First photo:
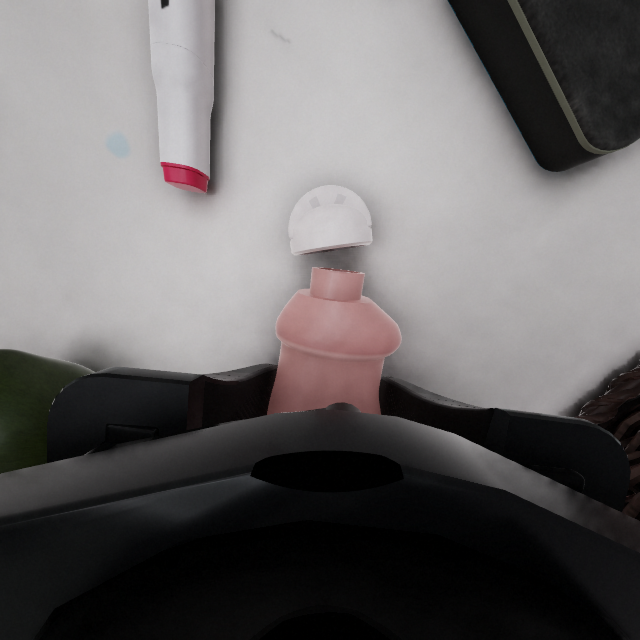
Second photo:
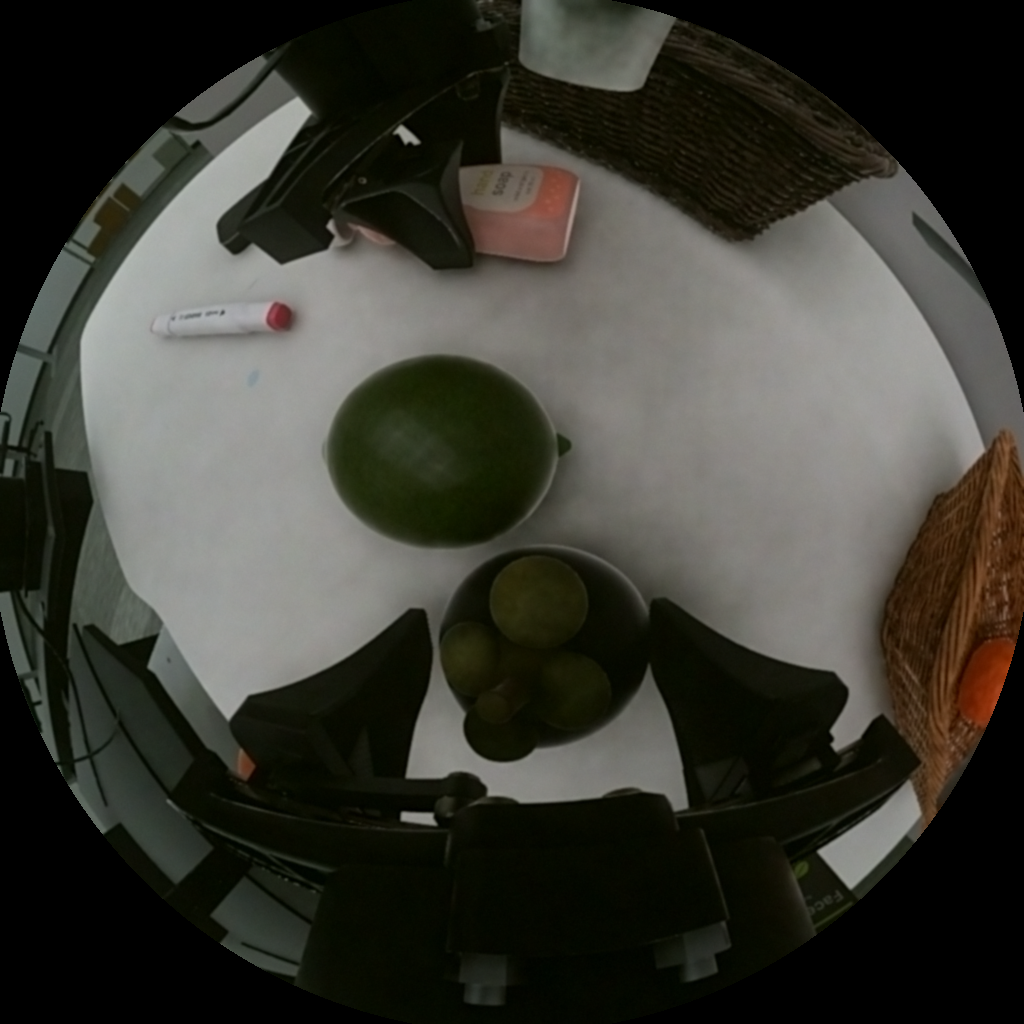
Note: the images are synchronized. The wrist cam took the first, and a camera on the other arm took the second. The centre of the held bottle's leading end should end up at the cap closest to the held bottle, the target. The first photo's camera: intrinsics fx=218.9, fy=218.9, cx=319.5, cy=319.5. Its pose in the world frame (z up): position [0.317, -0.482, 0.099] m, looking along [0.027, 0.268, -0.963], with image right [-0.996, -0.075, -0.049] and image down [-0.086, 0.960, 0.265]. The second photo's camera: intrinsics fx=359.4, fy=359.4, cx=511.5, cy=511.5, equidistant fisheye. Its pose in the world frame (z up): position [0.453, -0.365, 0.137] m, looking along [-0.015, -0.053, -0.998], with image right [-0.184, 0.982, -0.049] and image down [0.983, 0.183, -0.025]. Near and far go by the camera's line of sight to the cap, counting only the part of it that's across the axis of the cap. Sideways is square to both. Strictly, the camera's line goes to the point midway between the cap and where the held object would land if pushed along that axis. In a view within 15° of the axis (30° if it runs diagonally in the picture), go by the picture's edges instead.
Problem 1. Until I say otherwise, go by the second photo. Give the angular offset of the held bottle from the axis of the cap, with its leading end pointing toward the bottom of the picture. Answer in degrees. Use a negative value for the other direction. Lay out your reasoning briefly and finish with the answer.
Leading end at [355, 212]
50 mm back along its center line: [444, 208]
If it were straight, that would be at [449, 193]
The difference has a component of 13.2 px toward the bottom of the picture
At about 1.83 px/mm, that's 13.2 / 1.83 = 7.2 mm
Its back end leans asin(7.2 / 50) = 8° that way, so its leading end points toward the top of the picture
=> -8

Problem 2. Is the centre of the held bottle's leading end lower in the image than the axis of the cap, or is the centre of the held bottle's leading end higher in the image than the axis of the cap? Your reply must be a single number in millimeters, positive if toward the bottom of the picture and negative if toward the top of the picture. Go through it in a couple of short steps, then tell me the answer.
Leading end at [355, 212], cap at [344, 219]
Gap along the axis ≈ 7.2 mm
Pushed straight in, it lands at [343, 216]
Its miss has a component of 3.7 px toward the top of the picture
Scale that way ≈ 1.67 px/mm
Offset = 3.7 / 1.67 = 2.2 mm
=> -2.2

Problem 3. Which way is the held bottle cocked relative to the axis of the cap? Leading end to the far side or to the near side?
far side
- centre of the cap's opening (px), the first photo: [331, 250]
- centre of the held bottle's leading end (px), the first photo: [338, 270]
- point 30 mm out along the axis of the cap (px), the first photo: [341, 329]
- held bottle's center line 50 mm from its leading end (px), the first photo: [322, 391]
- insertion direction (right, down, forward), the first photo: [-0.14, -0.95, -0.27]
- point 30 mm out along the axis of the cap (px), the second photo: [397, 206]
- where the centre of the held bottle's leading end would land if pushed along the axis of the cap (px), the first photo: [336, 249]

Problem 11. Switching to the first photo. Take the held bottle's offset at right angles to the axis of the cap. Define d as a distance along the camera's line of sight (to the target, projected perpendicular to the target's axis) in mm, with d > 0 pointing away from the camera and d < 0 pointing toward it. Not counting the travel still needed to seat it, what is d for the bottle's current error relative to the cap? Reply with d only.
-1.6

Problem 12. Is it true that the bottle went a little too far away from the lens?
No
